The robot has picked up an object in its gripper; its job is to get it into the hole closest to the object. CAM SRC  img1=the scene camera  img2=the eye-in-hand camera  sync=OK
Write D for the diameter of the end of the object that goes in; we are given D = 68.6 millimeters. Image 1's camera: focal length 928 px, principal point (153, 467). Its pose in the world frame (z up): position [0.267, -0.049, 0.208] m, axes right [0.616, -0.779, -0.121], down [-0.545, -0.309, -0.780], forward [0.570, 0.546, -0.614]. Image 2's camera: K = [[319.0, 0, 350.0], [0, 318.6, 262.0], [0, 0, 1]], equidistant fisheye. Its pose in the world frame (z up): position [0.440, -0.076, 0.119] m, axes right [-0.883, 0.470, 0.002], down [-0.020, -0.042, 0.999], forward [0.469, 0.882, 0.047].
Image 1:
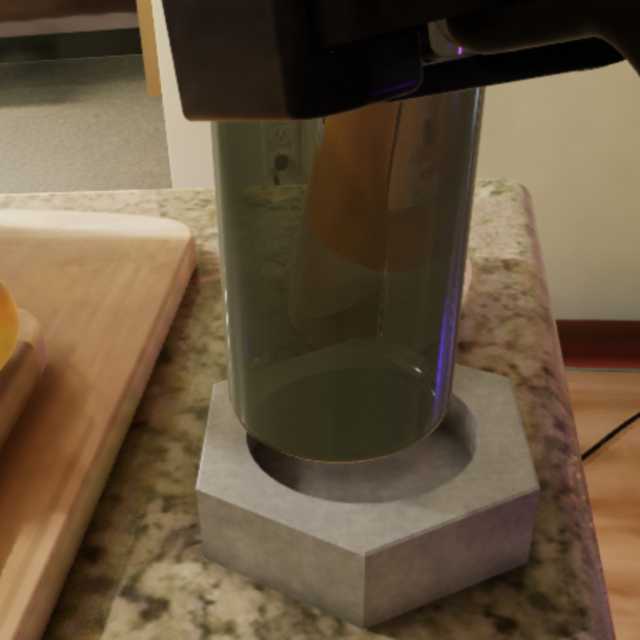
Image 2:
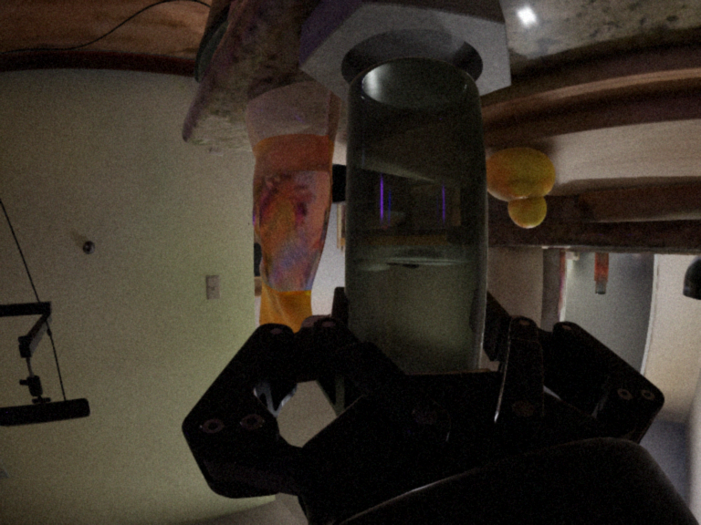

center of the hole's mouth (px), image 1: (359, 429)
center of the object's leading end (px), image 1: (337, 406)
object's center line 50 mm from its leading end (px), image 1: (340, 263)
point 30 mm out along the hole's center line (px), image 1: (361, 347)
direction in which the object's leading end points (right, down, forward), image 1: [0.11, 0.78, 0.62]
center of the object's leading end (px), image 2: (412, 86)
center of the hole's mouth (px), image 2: (412, 71)
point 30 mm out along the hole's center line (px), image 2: (415, 123)
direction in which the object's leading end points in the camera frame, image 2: [0.01, -1.00, -0.04]
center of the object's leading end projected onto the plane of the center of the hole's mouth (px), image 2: (412, 80)
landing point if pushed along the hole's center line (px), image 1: (337, 416)
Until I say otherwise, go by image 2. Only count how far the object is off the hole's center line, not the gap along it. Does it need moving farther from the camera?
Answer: No.
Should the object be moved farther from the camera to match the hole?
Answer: No
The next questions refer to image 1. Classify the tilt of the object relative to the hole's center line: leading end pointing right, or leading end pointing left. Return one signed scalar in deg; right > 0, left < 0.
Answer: -0.9
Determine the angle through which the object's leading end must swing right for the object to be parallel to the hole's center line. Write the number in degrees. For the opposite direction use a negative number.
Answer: 0.9
